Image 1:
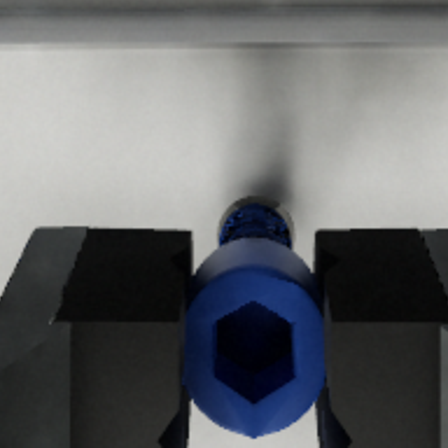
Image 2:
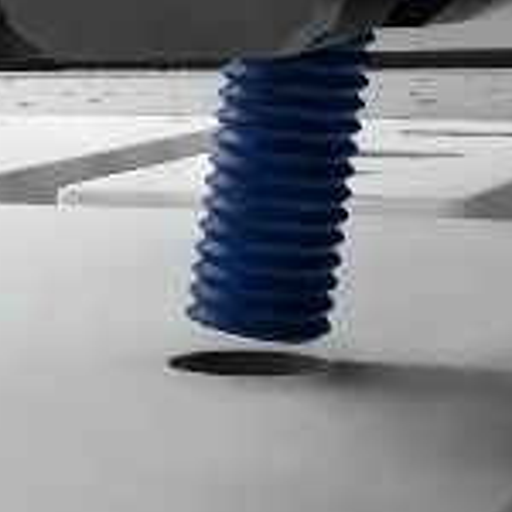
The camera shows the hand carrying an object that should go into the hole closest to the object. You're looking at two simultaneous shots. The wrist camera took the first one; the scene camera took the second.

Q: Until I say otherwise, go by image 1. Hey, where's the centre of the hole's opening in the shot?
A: (256, 235)
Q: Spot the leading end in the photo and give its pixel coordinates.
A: (255, 240)
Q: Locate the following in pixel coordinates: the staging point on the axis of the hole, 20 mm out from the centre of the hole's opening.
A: (255, 345)
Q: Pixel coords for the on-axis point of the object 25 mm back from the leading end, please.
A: (253, 333)
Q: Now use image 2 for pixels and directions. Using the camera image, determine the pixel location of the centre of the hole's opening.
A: (249, 361)
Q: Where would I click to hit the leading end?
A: (256, 324)
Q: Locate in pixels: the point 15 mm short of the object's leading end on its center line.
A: (295, 69)
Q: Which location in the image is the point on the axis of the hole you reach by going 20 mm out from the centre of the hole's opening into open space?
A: (235, 15)
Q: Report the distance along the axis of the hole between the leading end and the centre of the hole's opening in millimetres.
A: 2 mm
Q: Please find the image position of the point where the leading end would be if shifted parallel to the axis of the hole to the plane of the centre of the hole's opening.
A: (257, 361)
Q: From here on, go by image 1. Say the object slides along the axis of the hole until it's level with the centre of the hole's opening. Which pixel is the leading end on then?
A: (255, 231)
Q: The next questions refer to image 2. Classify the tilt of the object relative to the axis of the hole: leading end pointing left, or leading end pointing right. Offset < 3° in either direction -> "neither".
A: left
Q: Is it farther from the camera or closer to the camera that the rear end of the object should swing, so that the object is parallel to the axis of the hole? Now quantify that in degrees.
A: farther, 4°
